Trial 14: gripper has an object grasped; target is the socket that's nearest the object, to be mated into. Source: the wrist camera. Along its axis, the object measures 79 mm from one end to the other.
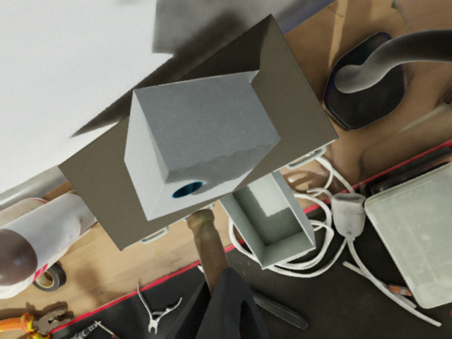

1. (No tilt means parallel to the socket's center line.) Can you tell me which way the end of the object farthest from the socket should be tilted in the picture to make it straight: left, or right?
Right
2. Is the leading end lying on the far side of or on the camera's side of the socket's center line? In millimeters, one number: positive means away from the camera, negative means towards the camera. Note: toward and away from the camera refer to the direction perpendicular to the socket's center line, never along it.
8.9
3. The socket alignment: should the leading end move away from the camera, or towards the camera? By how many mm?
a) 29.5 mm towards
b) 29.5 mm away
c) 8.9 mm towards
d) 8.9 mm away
c
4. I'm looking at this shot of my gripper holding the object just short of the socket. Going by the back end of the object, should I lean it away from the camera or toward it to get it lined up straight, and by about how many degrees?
Away from the camera, 8°
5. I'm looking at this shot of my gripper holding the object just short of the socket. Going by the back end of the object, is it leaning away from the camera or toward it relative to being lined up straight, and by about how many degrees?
Toward the camera, 8°
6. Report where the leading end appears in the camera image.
(198, 213)
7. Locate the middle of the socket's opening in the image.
(187, 190)
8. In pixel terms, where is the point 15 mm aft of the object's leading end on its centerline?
(209, 241)
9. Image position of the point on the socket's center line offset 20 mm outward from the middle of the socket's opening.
(204, 228)
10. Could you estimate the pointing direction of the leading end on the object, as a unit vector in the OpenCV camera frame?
[-0.37, -0.83, 0.41]
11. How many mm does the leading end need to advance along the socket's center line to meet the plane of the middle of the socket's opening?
10.9 mm
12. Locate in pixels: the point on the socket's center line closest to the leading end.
(196, 210)
